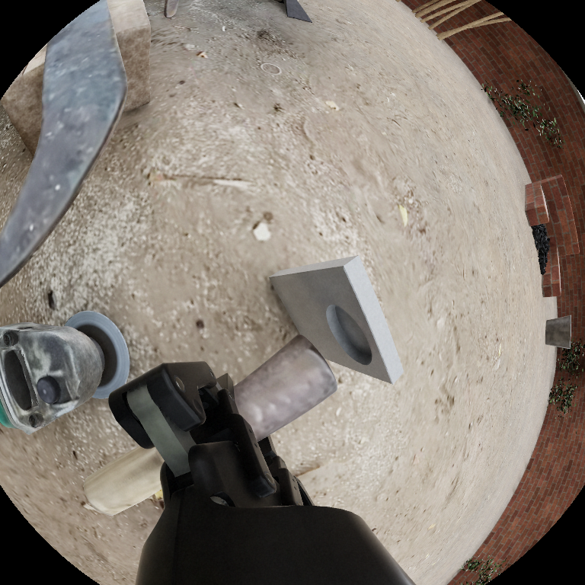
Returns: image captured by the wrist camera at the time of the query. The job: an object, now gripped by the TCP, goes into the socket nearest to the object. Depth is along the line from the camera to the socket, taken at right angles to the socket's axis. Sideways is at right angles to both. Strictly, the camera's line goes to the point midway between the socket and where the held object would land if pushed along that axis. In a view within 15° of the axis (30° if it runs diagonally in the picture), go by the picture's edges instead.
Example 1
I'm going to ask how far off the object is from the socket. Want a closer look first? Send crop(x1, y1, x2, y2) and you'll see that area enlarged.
crop(110, 210, 470, 570)
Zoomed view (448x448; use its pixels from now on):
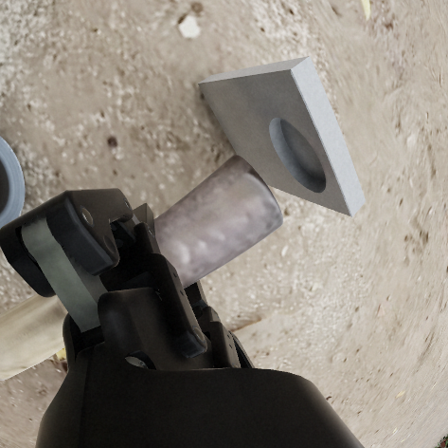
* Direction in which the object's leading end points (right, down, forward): [0.78, -0.50, 0.38]
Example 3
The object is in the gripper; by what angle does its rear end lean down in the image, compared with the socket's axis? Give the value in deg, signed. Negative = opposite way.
-2
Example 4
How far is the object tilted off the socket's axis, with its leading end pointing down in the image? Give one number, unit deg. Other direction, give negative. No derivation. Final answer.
+2
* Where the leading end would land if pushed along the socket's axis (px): [289, 163]
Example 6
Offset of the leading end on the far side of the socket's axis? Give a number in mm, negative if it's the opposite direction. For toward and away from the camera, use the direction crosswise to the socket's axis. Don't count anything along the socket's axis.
+14.4
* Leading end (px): [257, 190]
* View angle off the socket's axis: 63 degrees
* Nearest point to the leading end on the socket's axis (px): [263, 186]
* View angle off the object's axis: 73 degrees
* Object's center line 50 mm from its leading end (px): [192, 239]
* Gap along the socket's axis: 28.2 mm
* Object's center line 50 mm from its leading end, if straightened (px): [194, 241]
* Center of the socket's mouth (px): [296, 157]
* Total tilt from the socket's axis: 2 degrees
